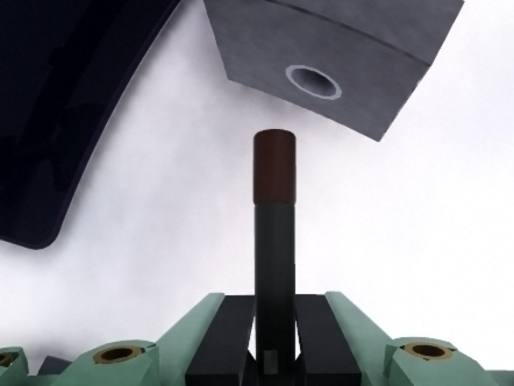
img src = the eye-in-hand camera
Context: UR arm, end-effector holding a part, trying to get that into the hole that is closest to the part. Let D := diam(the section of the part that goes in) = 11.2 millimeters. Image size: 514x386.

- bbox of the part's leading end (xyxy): [253, 126, 295, 140]

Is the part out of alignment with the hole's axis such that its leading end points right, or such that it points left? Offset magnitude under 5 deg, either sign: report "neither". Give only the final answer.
left
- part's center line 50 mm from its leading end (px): [275, 320]
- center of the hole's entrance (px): [313, 82]
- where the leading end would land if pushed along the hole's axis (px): [305, 79]
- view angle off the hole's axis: 64 deg
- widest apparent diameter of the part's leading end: 43 px
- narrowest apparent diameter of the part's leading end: 14 px
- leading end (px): [274, 134]
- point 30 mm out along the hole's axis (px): [263, 172]

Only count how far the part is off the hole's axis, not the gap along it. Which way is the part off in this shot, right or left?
It's off to the left.
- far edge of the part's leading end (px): [271, 140]
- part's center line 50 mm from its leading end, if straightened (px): [192, 303]
